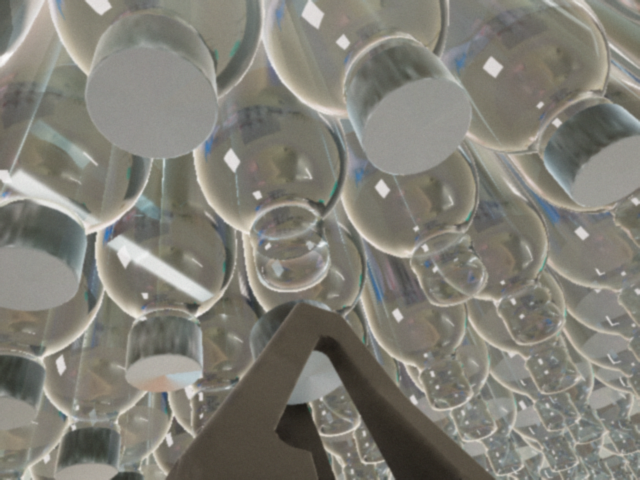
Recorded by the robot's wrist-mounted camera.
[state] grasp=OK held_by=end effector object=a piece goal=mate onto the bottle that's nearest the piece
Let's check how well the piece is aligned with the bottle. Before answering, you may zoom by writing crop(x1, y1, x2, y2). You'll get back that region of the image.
crop(180, 190, 380, 390)
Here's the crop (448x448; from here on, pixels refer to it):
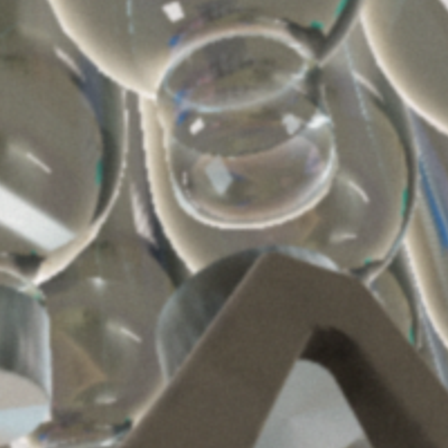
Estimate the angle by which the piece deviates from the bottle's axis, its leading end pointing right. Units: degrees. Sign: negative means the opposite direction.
-7
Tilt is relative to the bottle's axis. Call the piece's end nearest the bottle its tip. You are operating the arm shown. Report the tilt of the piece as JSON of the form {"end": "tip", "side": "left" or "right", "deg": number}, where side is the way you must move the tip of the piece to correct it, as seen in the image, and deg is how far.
{"end": "tip", "side": "right", "deg": 7}
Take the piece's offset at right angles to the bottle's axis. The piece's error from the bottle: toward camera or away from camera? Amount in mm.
Away from camera, 9.2 mm.
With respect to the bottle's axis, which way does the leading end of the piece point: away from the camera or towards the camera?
Away
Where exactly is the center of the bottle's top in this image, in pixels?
[257, 177]
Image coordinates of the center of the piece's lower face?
[253, 318]
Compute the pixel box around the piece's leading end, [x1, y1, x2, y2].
[155, 245, 347, 383]
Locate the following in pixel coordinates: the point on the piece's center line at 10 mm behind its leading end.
[273, 373]
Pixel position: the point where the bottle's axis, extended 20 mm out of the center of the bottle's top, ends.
[280, 290]
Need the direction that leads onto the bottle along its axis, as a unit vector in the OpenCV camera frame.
[-0.19, -0.71, 0.68]
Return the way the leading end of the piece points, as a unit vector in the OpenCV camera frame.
[-0.30, -0.60, 0.74]
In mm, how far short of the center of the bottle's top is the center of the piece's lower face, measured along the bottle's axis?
17.5 mm
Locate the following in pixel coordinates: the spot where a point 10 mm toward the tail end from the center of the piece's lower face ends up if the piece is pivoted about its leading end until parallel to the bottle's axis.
[265, 380]
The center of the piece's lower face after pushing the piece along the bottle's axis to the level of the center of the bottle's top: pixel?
[235, 221]
